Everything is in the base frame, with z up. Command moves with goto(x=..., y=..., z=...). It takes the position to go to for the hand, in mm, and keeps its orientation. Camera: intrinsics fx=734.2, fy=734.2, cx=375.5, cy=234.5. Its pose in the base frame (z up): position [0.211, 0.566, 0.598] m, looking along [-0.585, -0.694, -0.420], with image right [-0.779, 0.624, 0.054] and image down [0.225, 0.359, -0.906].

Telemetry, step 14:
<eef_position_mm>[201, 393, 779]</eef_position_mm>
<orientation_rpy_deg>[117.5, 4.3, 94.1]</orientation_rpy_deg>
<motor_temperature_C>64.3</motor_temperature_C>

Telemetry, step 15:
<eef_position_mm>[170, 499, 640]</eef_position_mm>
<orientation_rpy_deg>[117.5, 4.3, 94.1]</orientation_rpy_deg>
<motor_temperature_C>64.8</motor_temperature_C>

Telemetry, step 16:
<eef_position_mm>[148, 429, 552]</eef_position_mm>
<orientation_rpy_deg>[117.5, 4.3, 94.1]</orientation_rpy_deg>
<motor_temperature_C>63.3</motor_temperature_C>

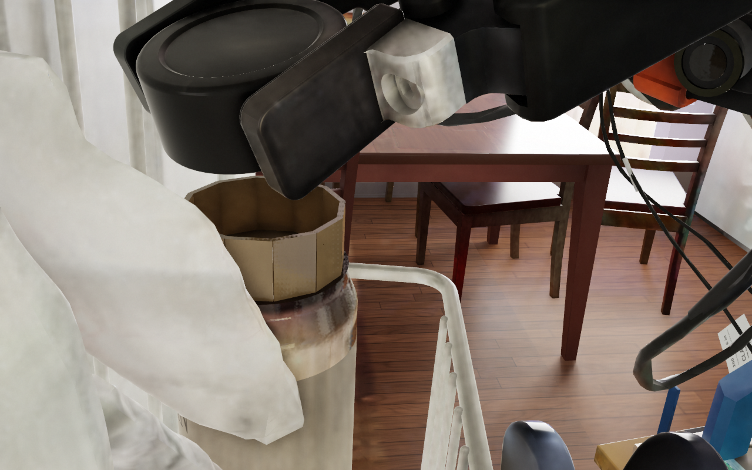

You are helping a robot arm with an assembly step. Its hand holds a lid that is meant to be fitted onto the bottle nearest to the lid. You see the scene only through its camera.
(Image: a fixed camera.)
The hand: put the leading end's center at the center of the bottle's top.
goto(x=148, y=430, z=531)

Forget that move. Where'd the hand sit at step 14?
[201, 393, 779]

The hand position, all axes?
[148, 429, 552]
